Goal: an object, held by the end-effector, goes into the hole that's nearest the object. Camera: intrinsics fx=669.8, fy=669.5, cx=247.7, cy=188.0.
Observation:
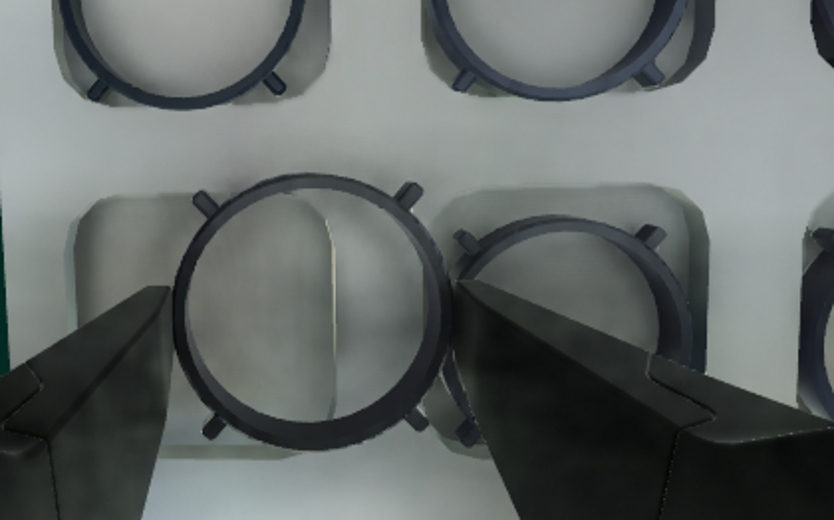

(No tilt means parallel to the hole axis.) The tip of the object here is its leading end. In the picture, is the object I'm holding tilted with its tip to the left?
Yes
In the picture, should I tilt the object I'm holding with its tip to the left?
No
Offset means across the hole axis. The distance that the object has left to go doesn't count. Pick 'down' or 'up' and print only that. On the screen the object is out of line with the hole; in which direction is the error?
up
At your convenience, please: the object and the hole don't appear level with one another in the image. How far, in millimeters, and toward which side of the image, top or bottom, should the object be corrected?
Toward the bottom, 7.5 mm
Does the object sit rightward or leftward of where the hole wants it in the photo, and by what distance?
Rightward, 20.4 mm
